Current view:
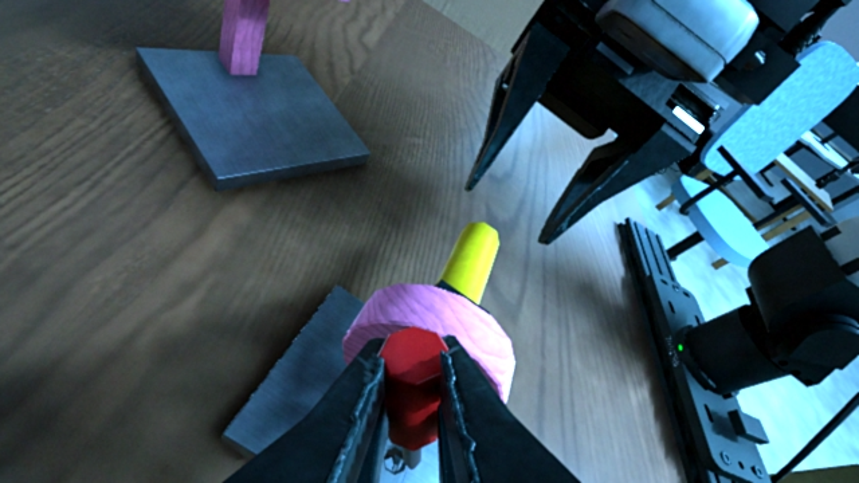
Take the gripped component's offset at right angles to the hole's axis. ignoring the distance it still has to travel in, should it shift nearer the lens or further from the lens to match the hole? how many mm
further from the lens, 2 mm

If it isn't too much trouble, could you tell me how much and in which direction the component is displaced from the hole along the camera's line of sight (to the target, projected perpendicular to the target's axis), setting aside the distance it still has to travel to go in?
2 mm toward the camera

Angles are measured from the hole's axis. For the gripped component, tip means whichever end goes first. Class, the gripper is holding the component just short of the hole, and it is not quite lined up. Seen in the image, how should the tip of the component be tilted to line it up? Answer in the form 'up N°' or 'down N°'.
up 21°

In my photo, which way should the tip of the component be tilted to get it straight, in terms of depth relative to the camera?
Toward the camera

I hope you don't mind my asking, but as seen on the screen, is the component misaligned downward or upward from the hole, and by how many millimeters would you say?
Downward, 4 mm

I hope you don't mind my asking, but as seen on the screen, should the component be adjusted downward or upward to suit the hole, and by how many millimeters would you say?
Upward, 4 mm
